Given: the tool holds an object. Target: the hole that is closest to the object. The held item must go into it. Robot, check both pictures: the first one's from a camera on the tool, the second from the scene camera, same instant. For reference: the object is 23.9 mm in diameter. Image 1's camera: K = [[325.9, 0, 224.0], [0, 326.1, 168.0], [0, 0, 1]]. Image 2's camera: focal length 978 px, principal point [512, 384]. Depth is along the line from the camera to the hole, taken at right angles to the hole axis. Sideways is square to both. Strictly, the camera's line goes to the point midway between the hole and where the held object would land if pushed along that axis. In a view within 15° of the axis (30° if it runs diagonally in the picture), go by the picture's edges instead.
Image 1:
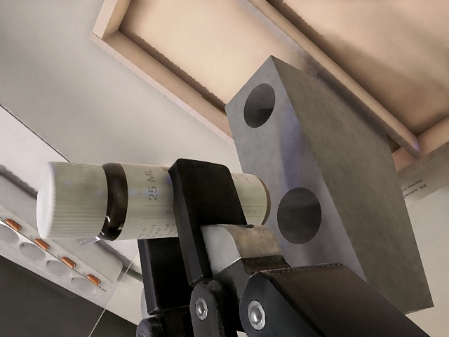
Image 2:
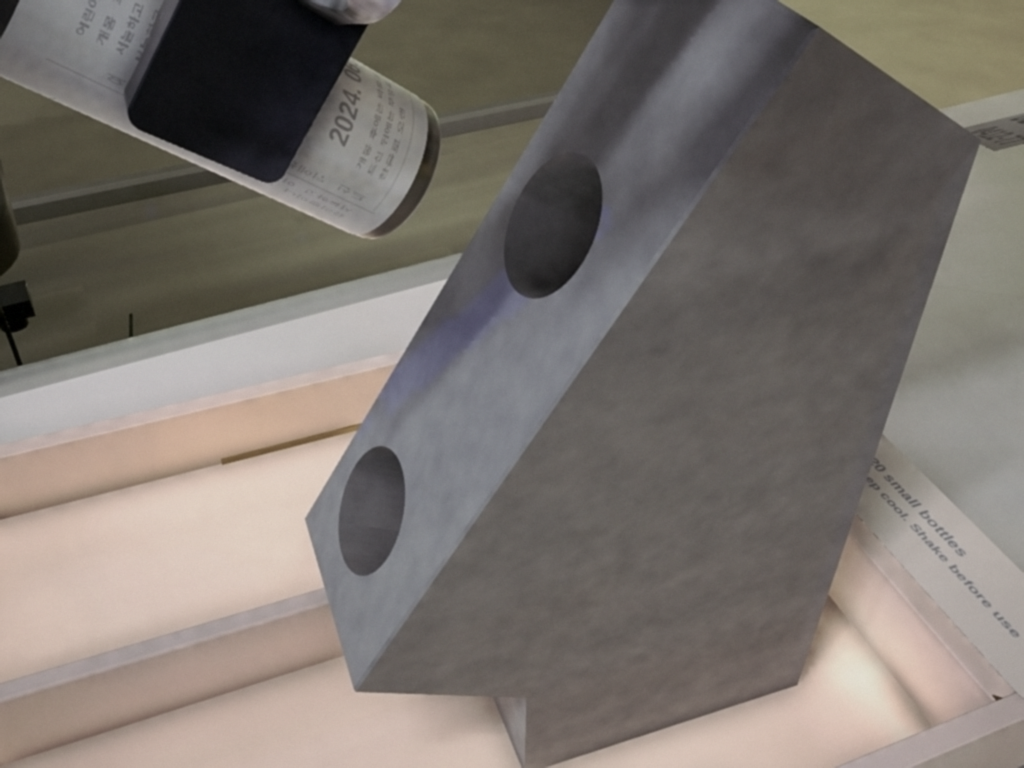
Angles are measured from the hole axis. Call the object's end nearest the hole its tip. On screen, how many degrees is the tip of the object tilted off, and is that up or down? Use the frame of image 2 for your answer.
5.1°, down
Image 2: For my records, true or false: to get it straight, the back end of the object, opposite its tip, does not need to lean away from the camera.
False
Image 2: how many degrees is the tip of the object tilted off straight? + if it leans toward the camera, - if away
-2.9°
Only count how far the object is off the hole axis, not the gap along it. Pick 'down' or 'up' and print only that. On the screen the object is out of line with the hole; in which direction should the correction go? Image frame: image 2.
up
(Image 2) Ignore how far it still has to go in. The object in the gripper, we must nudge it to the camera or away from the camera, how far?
To the camera, 2.2 mm.
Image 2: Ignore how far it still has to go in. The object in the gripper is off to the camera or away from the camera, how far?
Away from the camera, 2.2 mm.
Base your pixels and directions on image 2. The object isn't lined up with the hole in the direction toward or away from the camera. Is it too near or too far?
Too far
